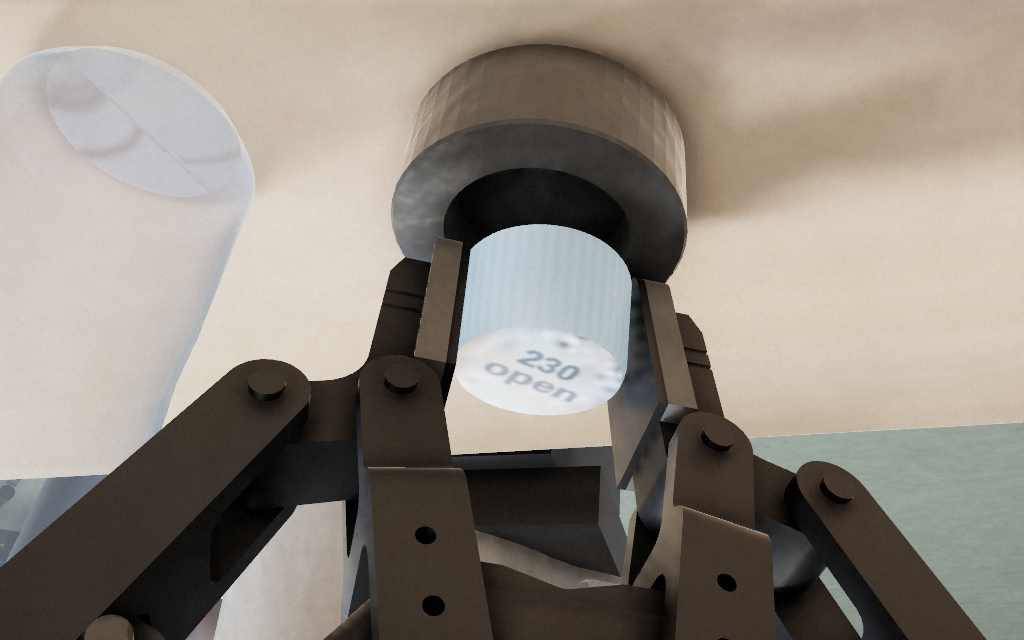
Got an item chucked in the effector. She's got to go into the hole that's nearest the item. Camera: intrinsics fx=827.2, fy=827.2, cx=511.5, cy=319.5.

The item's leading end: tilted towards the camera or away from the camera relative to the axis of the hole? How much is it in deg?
3 deg towards
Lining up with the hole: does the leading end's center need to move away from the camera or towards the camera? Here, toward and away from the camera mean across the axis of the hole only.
Towards
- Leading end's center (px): (545, 278)
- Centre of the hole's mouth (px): (536, 238)
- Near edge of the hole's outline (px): (543, 168)
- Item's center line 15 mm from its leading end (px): (539, 342)
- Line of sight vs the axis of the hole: 47 deg
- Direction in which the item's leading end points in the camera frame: [0.09, -0.82, 0.56]
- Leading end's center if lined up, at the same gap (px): (535, 250)
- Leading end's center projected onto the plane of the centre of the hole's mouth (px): (546, 267)
